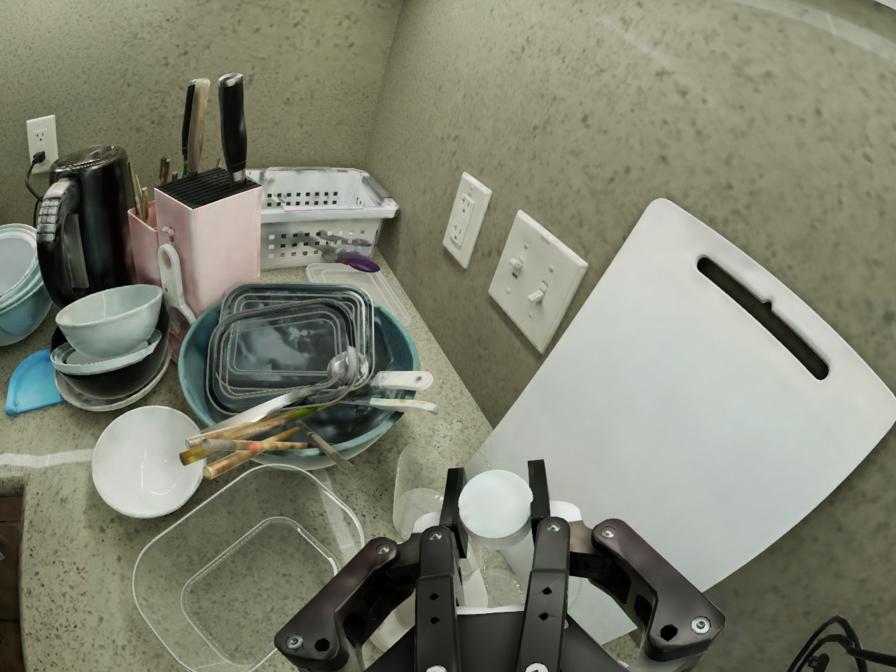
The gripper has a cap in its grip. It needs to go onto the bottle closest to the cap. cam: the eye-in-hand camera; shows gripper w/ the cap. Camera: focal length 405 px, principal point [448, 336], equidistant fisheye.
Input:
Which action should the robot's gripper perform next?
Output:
Swing the cap's top 25.8° right and 7.0° toward the top of the picture, pivoting on its lower end. Shift the cap 6 mm left and 3 mm toward the bottom of the picture. Then slide it straight on.
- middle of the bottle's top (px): [459, 551]
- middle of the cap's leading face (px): [498, 516]
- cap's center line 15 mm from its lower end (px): [495, 504]
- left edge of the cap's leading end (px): [463, 517]
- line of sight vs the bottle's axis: 26.3°
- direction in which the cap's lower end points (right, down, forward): [0.19, 0.68, 0.70]
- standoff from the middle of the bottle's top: 38 mm
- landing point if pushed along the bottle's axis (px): [471, 547]
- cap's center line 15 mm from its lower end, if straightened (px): [512, 500]
